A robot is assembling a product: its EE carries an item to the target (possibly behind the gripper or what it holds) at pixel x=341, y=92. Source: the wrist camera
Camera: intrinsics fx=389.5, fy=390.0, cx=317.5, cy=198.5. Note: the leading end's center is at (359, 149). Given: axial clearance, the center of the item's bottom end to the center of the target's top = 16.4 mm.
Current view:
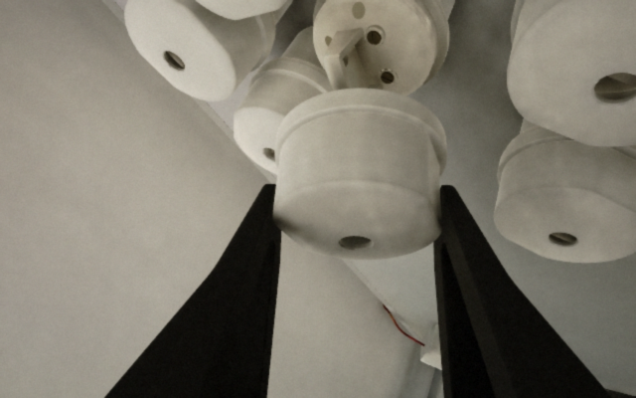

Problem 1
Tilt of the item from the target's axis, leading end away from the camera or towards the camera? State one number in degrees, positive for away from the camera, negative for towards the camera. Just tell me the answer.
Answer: 5

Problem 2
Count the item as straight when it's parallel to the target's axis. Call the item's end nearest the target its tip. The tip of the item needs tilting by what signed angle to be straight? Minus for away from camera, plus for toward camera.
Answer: +5°

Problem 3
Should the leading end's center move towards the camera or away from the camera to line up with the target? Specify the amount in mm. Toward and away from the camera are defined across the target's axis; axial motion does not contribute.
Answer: 1 mm towards
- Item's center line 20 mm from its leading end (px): (357, 206)
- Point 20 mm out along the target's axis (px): (317, 137)
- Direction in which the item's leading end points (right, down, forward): [0.08, -0.86, 0.50]
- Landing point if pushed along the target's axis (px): (376, 111)
